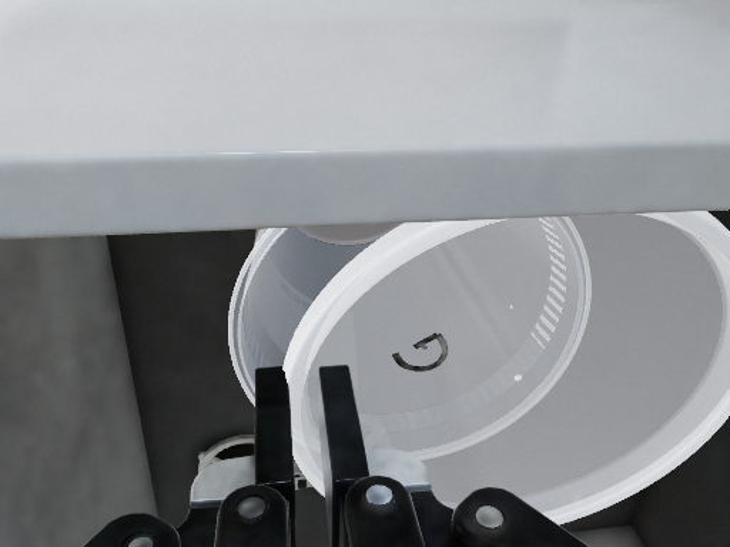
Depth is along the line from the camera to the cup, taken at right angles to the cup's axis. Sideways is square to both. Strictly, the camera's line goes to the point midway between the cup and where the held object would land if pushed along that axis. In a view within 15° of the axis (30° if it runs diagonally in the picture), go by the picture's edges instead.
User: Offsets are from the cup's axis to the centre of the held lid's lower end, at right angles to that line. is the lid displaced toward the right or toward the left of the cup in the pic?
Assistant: toward the right

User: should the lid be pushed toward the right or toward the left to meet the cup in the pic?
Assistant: toward the left

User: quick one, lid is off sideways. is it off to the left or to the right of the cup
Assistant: to the right

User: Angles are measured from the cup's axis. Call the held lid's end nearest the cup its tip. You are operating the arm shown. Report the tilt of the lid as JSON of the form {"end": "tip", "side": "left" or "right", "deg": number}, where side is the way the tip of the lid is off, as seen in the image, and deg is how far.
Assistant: {"end": "tip", "side": "right", "deg": 3}

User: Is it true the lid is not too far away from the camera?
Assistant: Yes

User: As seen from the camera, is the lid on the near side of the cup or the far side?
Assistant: near

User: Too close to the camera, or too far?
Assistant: Too close.

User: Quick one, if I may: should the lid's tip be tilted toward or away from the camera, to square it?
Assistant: Away

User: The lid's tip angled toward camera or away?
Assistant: toward

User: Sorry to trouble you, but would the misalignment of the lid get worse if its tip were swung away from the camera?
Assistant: No
